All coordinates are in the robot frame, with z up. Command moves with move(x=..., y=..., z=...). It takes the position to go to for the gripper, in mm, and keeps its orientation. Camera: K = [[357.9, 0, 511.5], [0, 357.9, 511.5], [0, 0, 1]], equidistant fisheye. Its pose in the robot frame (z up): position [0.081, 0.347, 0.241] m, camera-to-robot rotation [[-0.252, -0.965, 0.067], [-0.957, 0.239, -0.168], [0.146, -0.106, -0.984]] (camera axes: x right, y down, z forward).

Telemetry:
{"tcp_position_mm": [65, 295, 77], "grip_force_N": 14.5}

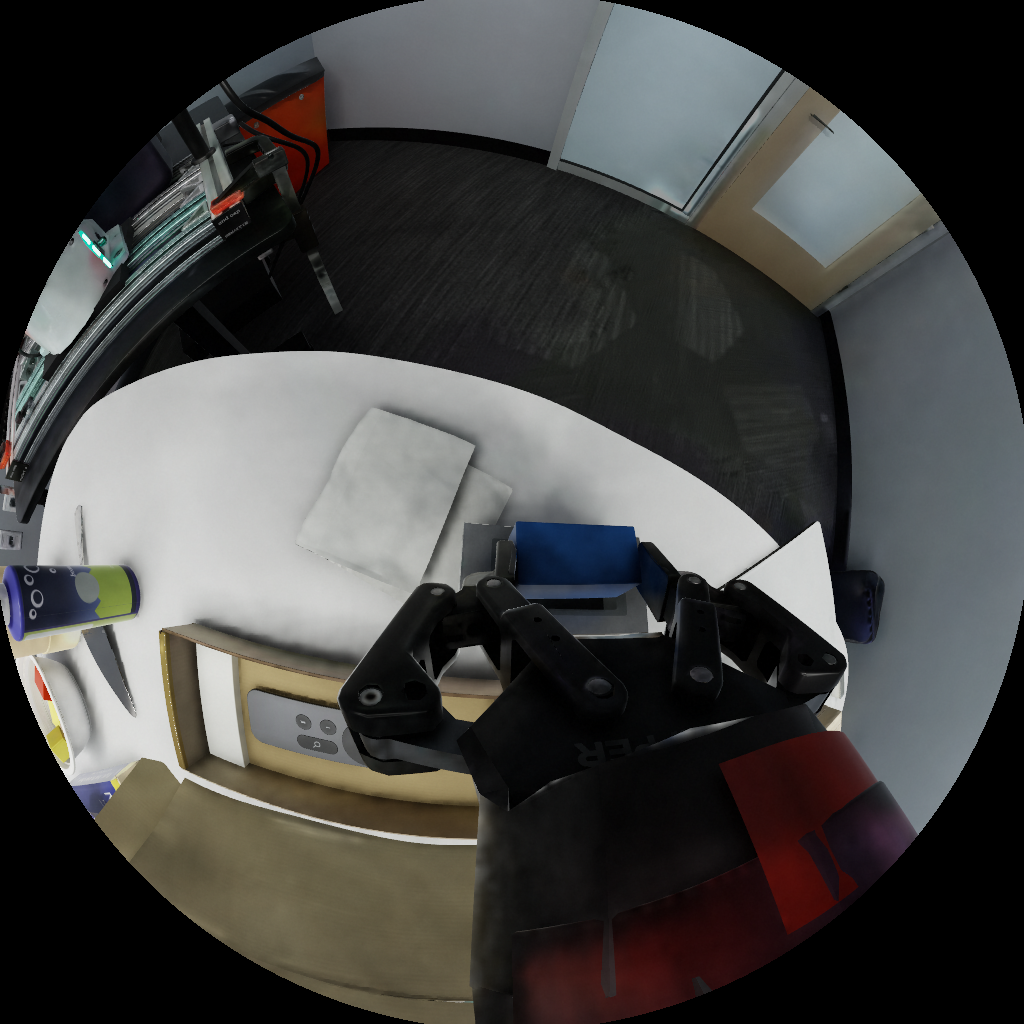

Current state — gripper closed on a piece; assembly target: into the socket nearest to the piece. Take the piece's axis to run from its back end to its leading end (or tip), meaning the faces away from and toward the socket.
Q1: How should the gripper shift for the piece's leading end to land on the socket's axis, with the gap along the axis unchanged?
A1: move(x=63, y=294, z=77)
